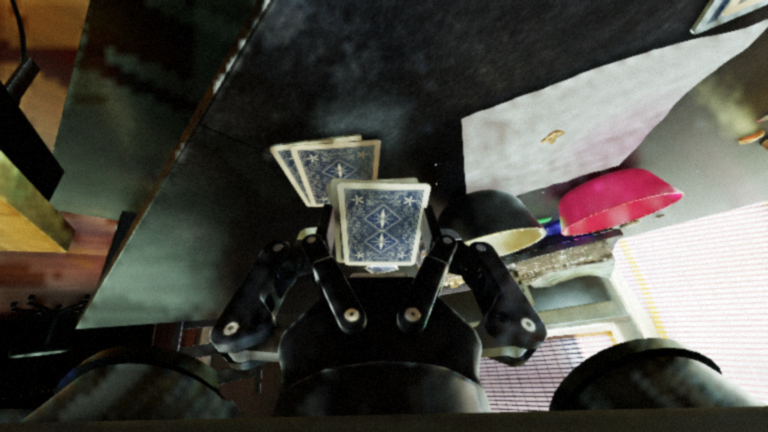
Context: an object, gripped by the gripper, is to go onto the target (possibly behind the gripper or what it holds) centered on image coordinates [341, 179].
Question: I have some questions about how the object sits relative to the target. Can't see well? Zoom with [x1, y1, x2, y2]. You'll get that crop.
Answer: [250, 70, 490, 310]
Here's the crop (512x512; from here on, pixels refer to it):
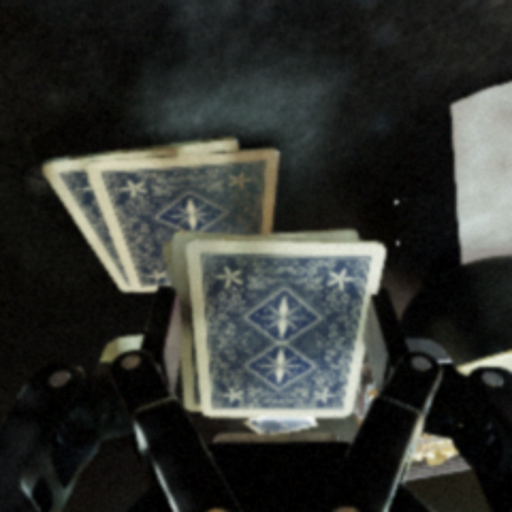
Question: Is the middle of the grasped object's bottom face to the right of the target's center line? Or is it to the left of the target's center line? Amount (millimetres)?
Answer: Right, 24 mm
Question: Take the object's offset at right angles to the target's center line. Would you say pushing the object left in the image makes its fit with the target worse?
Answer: No
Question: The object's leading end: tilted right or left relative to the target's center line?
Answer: Right
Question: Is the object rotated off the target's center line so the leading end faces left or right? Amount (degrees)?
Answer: Right, 8°
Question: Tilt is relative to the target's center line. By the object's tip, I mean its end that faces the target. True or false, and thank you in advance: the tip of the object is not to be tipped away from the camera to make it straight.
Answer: True
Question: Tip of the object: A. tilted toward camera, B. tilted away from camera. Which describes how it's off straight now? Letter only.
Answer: B
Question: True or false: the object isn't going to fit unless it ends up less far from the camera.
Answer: True
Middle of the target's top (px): (194, 233)
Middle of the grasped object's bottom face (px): (269, 333)
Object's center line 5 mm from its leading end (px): (269, 342)
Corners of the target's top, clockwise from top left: (81, 162), (280, 149), (267, 279), (132, 293)
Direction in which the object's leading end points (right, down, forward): [-0.02, -0.66, 0.75]
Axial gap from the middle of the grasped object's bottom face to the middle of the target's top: 46 mm
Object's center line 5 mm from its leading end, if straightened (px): (271, 345)
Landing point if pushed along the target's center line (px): (253, 231)
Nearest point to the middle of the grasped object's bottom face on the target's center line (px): (205, 338)
